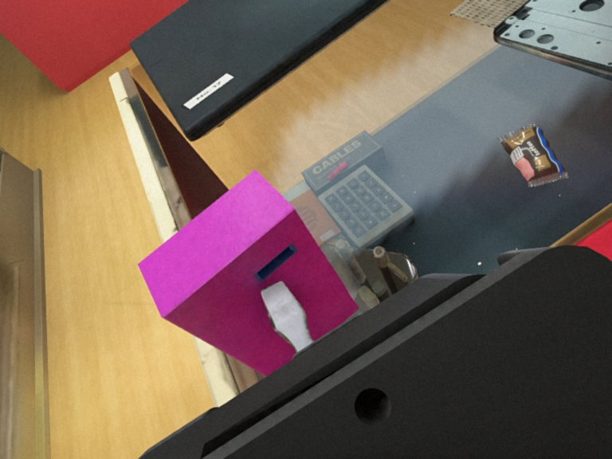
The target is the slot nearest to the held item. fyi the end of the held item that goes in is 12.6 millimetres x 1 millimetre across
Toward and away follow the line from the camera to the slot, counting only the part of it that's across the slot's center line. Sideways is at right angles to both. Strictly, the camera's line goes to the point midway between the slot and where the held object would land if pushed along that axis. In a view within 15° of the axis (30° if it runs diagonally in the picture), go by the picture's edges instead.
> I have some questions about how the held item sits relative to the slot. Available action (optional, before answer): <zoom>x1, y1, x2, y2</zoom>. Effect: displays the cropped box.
<zoom>190, 210, 360, 380</zoom>
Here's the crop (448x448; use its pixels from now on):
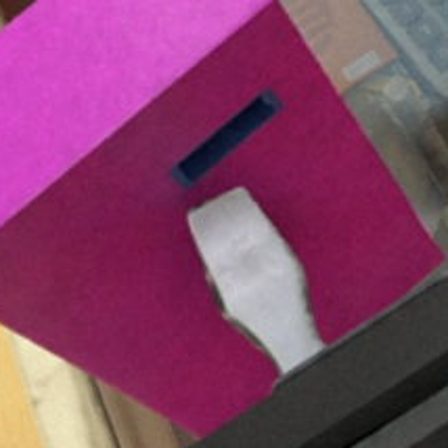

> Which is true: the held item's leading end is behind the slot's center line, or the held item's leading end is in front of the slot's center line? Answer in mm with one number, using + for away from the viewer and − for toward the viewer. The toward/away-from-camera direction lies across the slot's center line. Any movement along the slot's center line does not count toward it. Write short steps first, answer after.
Leading end at (211, 196), slot at (226, 138)
Gap along the axis ≈ 1.8 mm
Pushed straight in, it lands at (205, 189)
Its miss has a component of 26.6 px away from the viewer
Scale that way ≈ 3.92 px/mm
Offset = 26.6 / 3.92 = 6.8 mm
So: 6.8

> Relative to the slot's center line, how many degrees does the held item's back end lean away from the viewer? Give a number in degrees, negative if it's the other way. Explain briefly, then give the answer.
If it were straight, the held item would be seen about 54° from end-on
It's seen about 70° from end-on
Its back end leans 70 - 54 = 16° away from the viewer, so its leading end points toward the viewer
So: 16

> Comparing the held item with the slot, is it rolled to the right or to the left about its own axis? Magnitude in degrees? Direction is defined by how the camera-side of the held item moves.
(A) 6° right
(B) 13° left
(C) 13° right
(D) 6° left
A

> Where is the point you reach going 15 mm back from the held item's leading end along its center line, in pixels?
(257, 278)

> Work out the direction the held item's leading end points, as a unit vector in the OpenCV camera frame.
[-0.50, -0.77, 0.40]

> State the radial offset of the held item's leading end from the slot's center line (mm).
10.0 mm
